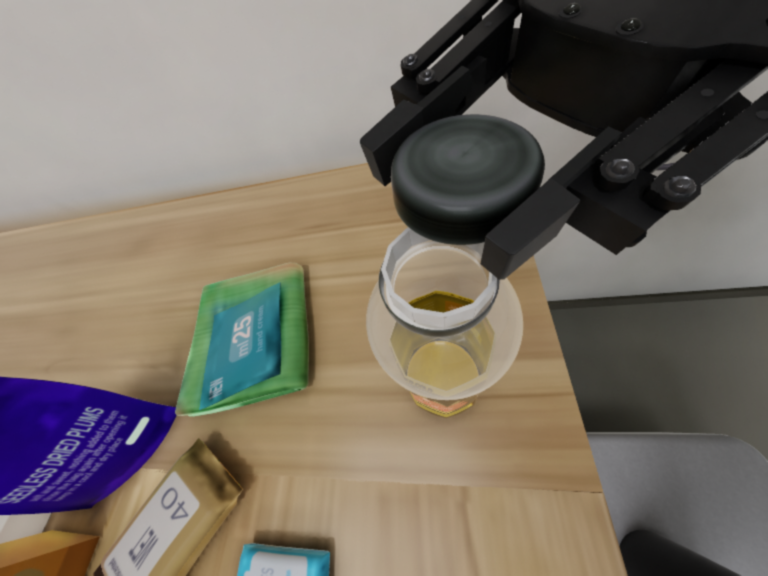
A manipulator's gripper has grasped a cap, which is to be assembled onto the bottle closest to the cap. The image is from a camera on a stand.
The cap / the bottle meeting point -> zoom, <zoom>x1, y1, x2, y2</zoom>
<zoom>290, 70, 600, 380</zoom>
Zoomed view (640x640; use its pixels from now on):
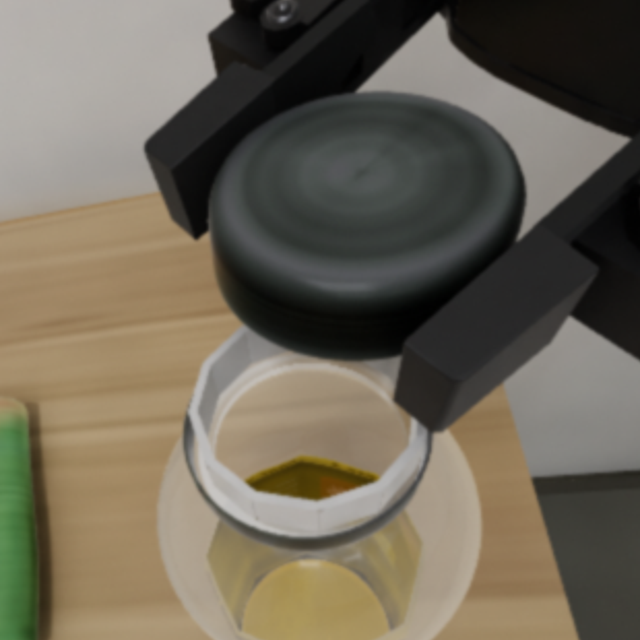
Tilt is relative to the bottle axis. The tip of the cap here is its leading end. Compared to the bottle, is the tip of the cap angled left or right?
Left.
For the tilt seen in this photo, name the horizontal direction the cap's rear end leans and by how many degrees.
Right, 2°
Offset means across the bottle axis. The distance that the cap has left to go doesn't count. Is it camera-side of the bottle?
No.
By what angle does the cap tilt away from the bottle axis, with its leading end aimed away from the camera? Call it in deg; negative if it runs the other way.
0
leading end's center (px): x=351, y=250
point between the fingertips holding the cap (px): x=290, y=272
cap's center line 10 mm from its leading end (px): x=358, y=192
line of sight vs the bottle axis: 32°
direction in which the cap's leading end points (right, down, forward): [0.16, 0.46, 0.87]
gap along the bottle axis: 9 mm
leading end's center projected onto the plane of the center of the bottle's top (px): x=348, y=291
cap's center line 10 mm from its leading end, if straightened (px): x=355, y=193
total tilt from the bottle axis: 2°
